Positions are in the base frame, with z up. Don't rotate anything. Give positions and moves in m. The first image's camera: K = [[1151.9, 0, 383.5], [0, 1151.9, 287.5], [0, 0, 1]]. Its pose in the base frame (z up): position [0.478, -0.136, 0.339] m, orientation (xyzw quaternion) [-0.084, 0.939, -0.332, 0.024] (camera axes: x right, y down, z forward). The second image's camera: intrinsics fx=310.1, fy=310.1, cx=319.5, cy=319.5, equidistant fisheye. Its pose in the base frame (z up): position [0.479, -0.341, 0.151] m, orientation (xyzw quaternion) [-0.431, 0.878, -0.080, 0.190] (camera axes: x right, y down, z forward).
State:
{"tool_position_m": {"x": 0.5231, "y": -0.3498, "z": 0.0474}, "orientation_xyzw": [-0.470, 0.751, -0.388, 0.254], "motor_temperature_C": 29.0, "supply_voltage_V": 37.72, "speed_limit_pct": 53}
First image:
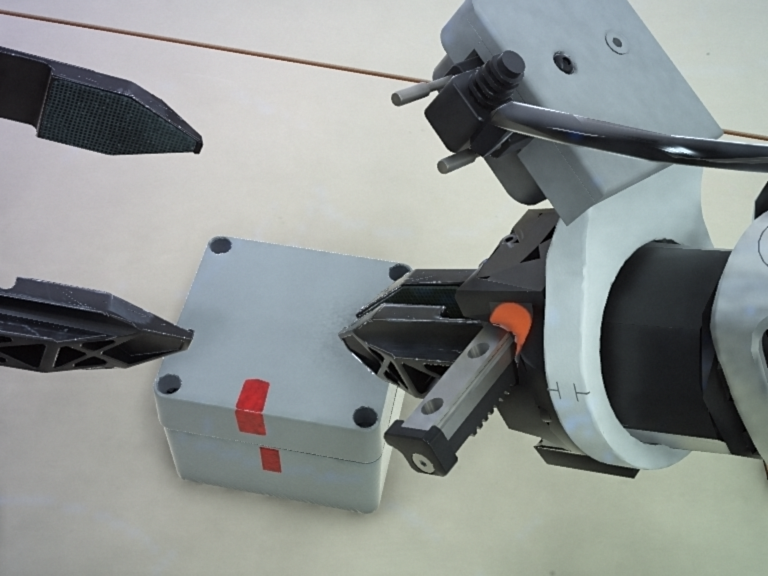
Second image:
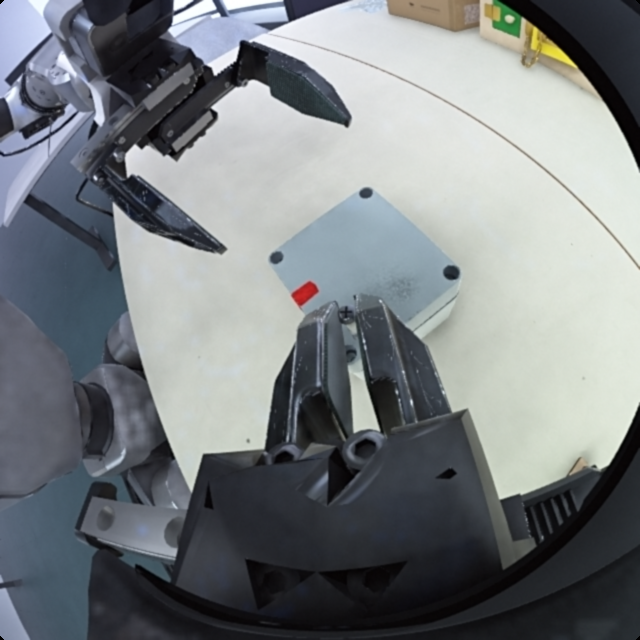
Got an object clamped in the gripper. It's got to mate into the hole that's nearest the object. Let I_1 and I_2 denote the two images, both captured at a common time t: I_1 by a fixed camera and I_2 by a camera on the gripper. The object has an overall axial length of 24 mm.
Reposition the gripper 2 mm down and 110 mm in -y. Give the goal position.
{"x": 0.5231, "y": -0.4598, "z": 0.0454}
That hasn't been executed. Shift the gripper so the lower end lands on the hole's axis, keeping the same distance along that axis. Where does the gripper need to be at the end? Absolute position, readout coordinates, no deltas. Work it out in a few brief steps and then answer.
Now at {"x": 0.5231, "y": -0.3498, "z": 0.0474}
Move by {"x": 0.0017, "y": 0.0079, "z": 0.0000}
x: 0.5231 + 0.0017 = 0.5248
y: -0.3498 + 0.0079 = -0.3419
z: 0.0474 + 0.0000 = 0.0474
=> {"x": 0.5248, "y": -0.3419, "z": 0.0474}
